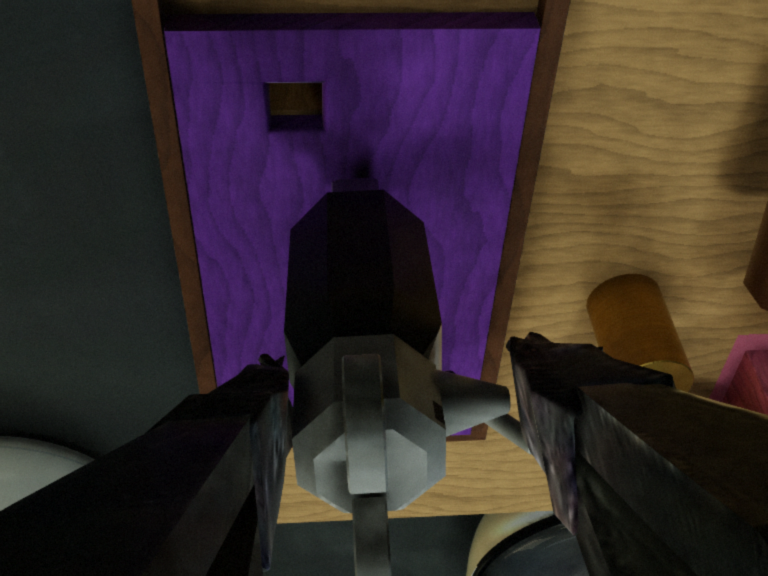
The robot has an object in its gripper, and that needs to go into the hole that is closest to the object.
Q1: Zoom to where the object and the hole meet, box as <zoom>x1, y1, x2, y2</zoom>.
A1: <zoom>120, 50, 510, 440</zoom>
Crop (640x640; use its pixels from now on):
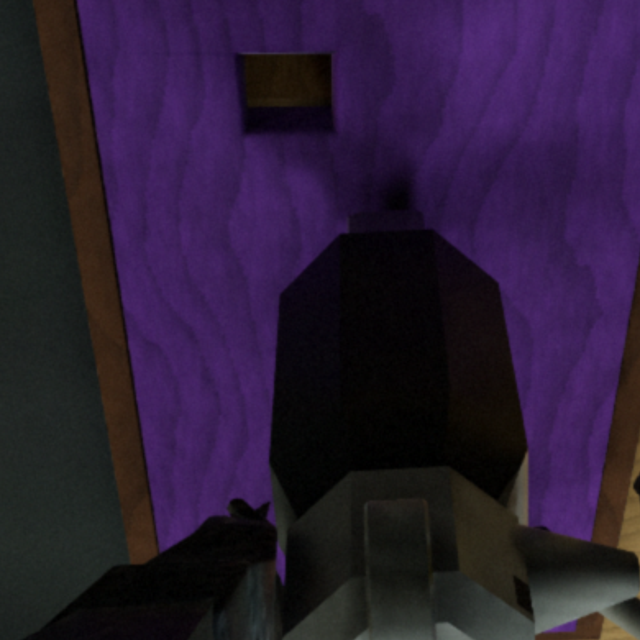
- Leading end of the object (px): (386, 233)
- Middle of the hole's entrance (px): (288, 95)
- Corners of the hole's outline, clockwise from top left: (238, 56), (334, 55), (335, 133), (243, 134)
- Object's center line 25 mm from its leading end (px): (391, 330)
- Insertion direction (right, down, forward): [-0.07, -0.71, 0.70]
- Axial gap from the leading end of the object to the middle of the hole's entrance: 3.3 mm
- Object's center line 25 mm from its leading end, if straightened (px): (396, 364)
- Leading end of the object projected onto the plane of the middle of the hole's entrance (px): (384, 218)

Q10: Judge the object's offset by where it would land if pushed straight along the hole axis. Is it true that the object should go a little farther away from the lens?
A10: No

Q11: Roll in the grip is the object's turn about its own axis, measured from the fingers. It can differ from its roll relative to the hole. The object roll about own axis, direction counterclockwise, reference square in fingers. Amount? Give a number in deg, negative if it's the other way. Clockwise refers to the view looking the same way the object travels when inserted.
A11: -1

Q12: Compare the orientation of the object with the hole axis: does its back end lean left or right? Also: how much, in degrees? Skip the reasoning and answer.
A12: 1 deg left

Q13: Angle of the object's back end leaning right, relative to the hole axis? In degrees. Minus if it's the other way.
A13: -1

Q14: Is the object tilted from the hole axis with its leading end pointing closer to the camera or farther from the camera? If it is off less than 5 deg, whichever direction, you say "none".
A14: Farther

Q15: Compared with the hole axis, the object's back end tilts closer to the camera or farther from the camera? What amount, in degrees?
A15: 12 deg closer

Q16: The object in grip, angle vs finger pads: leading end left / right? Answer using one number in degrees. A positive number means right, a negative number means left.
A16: 0
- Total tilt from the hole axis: 12 deg
